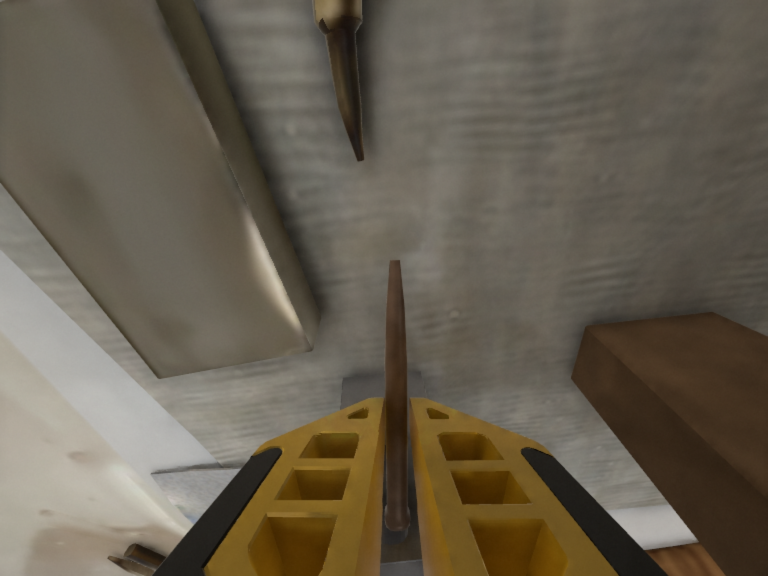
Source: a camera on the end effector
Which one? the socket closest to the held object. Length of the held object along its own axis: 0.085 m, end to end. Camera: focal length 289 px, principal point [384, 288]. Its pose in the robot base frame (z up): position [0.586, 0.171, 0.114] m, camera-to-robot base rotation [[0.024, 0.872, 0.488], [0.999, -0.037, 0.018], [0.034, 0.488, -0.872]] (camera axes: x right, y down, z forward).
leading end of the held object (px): [397, 521]
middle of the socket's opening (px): [392, 525]
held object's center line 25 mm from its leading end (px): [396, 453]
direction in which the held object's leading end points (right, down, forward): [0.02, 0.98, 0.18]
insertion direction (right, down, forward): [0.05, 0.87, 0.49]
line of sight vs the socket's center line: 21°
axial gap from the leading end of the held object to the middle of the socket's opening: 1.9 mm
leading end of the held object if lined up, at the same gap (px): [391, 522]
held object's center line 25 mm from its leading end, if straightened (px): [395, 479]
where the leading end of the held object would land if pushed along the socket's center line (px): [397, 523]

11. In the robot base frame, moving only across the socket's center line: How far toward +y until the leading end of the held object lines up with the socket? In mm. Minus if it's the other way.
-1.8

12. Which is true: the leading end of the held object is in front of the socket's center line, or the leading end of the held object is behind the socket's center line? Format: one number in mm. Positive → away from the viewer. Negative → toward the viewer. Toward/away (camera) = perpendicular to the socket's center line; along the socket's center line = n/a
+0.2

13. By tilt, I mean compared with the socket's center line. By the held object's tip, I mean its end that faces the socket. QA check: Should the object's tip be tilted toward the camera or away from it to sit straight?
The tip should be tilted 19° away from the camera.

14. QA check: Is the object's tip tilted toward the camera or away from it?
The tip is tilted 19° toward the camera.

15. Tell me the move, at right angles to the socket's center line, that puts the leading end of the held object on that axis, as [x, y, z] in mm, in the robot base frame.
[0.0, -1.8, 0.2]

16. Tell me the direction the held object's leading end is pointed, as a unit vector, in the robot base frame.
[0.95, -0.02, 0.32]

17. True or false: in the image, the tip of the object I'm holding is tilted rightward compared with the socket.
False

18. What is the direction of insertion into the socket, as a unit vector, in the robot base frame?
[1.00, 0.02, 0.00]
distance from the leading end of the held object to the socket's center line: 1.8 mm
